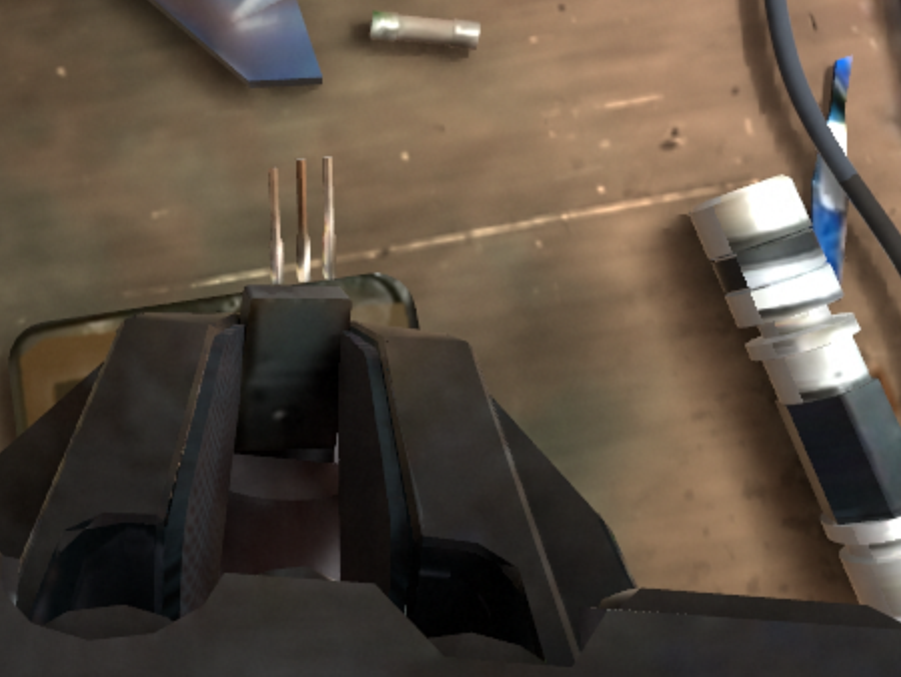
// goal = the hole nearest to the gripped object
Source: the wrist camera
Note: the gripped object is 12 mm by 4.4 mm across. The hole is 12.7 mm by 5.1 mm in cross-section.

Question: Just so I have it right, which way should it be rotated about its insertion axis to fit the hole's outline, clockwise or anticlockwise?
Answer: Clockwise
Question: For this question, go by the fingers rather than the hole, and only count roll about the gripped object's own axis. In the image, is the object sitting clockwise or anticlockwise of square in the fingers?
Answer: anticlockwise
